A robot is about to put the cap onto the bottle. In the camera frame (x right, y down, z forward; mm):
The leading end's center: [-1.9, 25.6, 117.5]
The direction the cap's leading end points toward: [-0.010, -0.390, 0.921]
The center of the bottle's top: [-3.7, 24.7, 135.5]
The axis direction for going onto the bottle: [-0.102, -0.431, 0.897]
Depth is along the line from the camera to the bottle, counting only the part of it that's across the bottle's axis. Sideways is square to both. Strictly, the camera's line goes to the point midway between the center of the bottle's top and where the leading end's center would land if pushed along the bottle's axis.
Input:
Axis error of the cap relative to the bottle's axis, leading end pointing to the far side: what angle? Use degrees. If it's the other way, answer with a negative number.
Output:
+3
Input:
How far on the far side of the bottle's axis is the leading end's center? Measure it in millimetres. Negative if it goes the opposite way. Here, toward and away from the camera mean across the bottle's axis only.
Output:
-7
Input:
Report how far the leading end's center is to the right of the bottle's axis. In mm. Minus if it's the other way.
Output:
+1
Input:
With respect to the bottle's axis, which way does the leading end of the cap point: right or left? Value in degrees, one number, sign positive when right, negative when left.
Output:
+5
